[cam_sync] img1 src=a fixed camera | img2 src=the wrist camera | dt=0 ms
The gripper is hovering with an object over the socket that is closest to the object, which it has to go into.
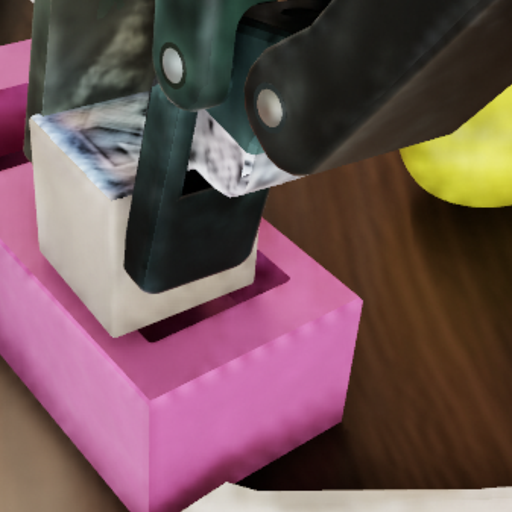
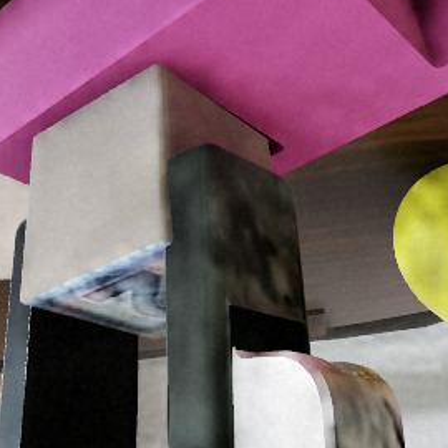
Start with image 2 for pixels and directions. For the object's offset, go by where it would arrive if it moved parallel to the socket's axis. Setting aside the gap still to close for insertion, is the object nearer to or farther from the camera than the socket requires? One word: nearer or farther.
nearer

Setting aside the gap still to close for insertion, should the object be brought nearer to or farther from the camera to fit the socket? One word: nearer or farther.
farther

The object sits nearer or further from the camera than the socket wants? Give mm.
Nearer, 5.3 mm.

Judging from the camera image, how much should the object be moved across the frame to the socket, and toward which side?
2.4 mm toward the right

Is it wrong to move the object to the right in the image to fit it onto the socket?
No

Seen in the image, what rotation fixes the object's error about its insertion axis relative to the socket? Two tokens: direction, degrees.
anticlockwise 2

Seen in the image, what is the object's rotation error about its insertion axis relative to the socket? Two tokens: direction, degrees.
clockwise 2

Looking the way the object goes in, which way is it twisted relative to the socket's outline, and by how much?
Clockwise, 2°
